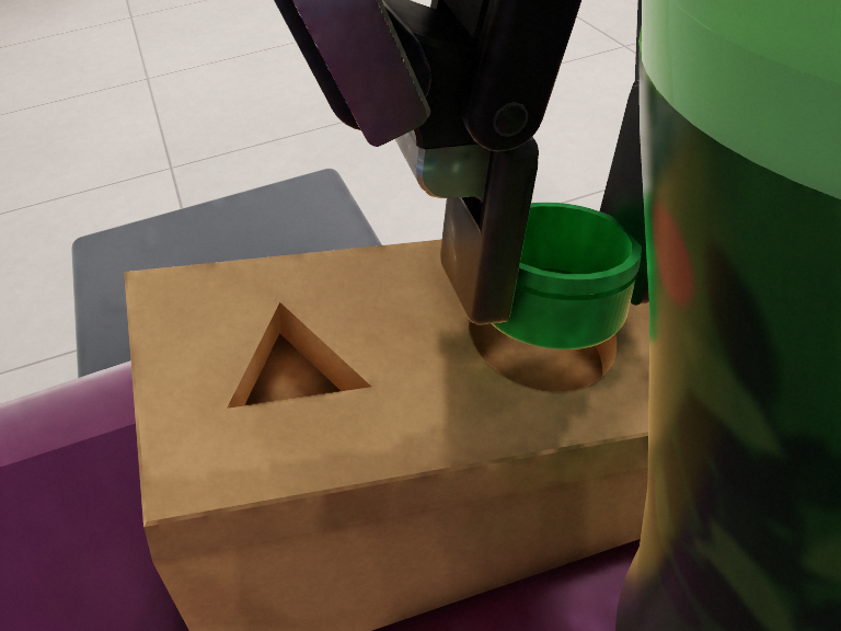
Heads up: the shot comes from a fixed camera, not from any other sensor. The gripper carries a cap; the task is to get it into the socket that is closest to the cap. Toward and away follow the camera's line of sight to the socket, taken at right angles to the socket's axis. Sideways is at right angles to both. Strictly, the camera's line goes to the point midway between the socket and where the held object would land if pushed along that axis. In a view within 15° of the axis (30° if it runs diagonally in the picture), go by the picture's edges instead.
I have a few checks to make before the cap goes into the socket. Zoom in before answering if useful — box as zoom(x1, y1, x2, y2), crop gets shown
zoom(450, 180, 720, 450)
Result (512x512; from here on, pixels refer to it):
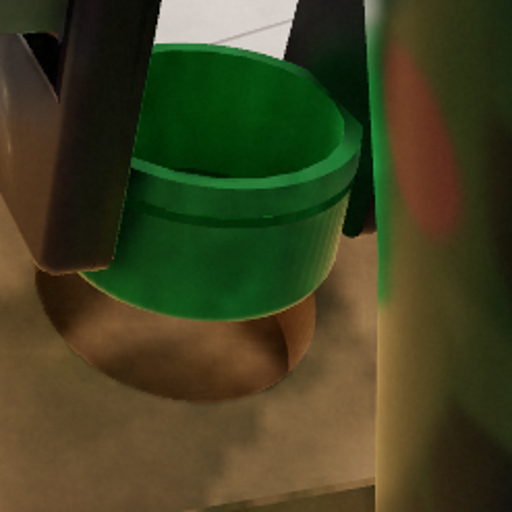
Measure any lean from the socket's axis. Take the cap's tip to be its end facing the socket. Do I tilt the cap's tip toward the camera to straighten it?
No.
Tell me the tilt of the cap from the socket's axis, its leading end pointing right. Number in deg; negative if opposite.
10
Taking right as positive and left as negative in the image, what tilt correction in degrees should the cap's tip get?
-10°
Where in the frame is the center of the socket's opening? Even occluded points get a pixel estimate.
(175, 283)
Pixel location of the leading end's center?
(190, 247)
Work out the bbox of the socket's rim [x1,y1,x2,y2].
[34, 178, 315, 401]
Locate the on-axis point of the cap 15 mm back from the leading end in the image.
(210, 123)
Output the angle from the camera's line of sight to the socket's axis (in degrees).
42 degrees
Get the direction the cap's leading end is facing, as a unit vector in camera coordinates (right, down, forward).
[-0.04, 0.82, 0.56]
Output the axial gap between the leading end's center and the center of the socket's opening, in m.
0.0059 m
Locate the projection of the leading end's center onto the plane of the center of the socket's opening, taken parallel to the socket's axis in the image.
(177, 283)
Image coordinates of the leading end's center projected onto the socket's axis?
(189, 248)
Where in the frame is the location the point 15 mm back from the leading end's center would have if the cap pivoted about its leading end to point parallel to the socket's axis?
(229, 149)
